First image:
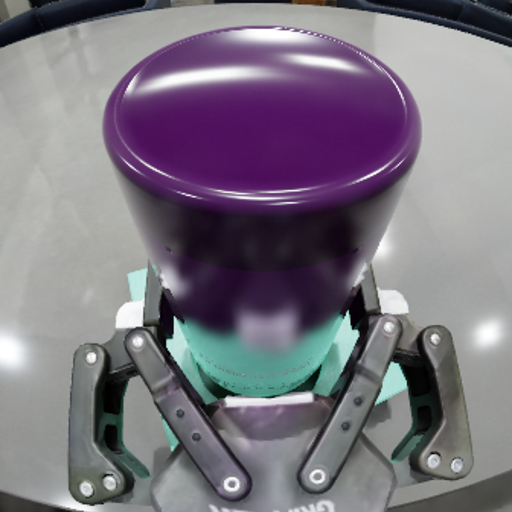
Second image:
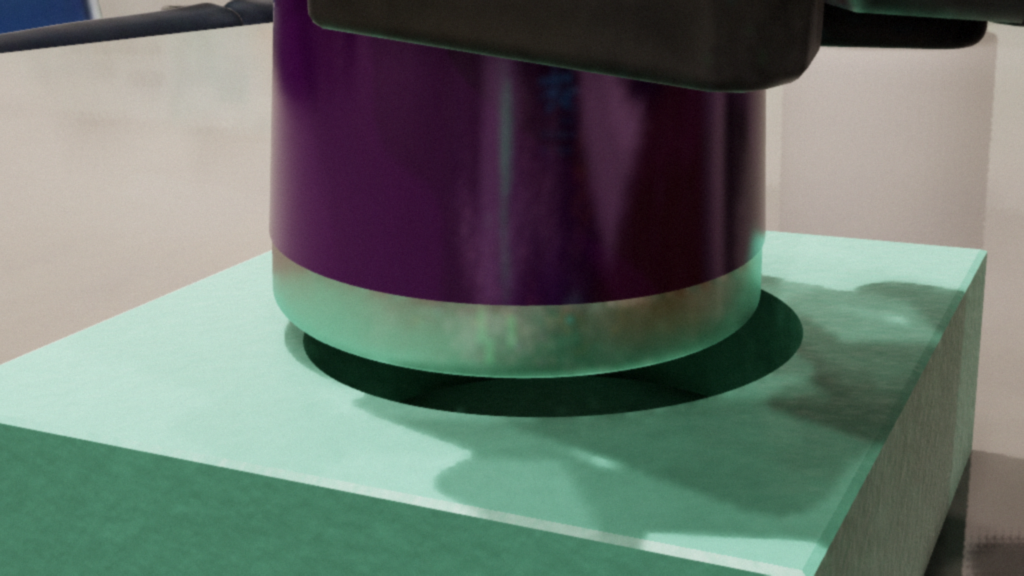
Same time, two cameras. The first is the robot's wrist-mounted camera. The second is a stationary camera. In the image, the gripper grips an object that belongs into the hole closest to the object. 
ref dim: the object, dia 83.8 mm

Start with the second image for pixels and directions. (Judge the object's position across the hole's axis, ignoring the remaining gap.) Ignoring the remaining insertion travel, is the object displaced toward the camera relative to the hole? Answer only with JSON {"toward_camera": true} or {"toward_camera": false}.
{"toward_camera": false}
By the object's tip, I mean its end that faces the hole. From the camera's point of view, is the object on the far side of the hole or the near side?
The far side
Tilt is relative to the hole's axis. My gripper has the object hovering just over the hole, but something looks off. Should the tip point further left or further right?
Further right.
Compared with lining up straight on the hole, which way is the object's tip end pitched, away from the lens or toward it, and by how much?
Away from the lens, 2.6°
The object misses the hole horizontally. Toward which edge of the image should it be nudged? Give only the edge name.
right
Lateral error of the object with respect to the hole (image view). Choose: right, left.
Left
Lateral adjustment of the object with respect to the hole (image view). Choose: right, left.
Right
